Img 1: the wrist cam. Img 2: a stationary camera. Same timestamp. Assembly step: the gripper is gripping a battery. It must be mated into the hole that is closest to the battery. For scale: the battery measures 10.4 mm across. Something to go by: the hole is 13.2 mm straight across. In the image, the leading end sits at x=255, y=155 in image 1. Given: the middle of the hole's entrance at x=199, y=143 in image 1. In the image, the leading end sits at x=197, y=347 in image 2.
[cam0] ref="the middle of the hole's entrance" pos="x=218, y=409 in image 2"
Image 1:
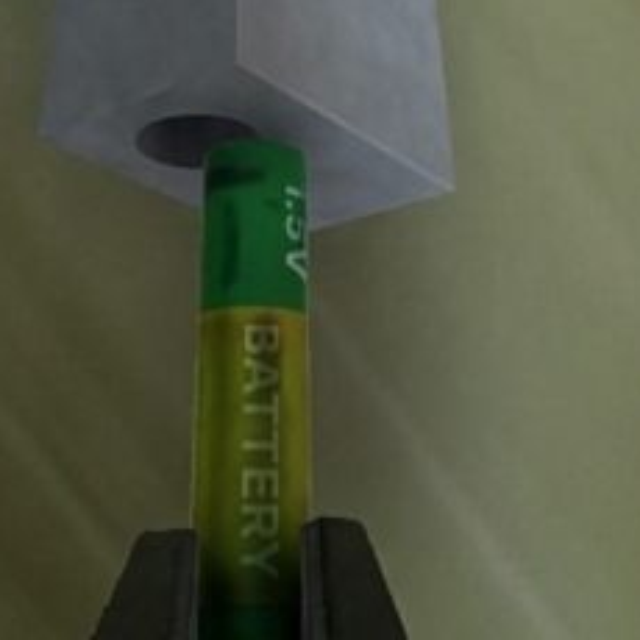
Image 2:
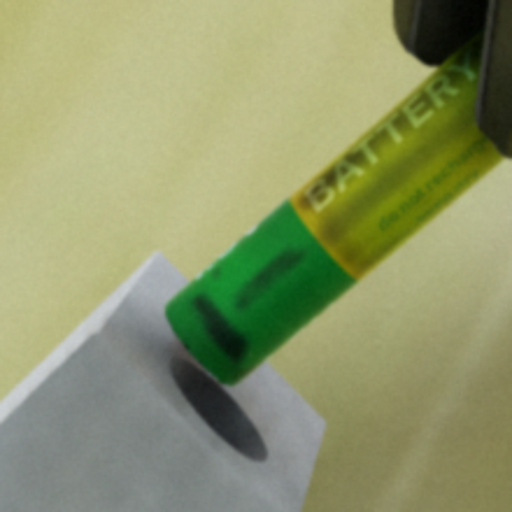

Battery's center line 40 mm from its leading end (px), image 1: x=250, y=615
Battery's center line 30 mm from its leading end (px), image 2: x=439, y=140
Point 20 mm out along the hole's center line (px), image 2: x=371, y=267
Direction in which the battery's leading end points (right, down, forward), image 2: [-0.75, 0.62, 0.24]
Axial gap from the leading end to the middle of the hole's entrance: 2.1 mm
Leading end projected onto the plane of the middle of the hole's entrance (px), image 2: x=181, y=362
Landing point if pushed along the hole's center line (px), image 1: x=255, y=136

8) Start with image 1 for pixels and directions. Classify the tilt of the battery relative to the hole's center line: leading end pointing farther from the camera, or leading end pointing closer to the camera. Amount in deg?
Closer, 4°

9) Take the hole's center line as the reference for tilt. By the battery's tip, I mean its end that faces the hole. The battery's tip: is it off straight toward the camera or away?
Toward, by 4°.

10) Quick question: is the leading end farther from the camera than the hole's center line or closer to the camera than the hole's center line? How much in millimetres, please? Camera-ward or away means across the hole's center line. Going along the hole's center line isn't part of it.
Closer, 1.8 mm

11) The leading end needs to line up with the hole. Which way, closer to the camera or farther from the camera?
Farther

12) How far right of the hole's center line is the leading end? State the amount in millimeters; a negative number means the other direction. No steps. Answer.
5.7

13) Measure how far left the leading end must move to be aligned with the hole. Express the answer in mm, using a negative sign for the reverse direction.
5.7
